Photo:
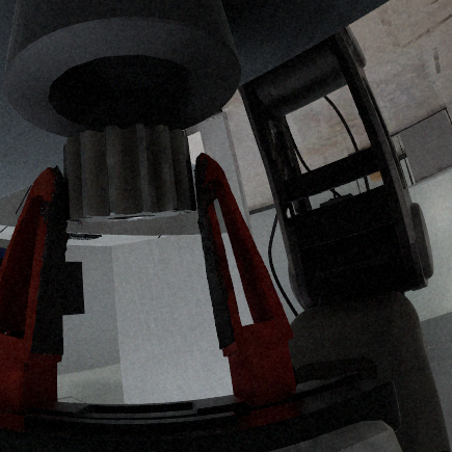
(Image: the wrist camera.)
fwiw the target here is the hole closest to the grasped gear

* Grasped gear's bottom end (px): (125, 143)
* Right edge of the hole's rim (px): (197, 93)
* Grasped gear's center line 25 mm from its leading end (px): (131, 215)
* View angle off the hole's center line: 61 deg
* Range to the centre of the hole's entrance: 10.2 cm
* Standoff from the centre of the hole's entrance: 4.6 mm
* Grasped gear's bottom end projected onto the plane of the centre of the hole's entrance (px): (124, 130)
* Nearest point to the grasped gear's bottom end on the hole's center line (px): (124, 113)
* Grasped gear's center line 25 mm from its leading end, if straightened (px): (130, 214)

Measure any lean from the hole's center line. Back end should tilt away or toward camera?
toward

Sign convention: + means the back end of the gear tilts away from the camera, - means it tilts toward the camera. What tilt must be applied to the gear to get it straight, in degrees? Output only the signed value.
-6

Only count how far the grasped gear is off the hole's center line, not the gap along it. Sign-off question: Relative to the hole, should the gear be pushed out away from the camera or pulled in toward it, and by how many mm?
In toward the camera, 23.4 mm

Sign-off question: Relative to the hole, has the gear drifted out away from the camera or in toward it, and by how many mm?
Out away from the camera, 23.4 mm
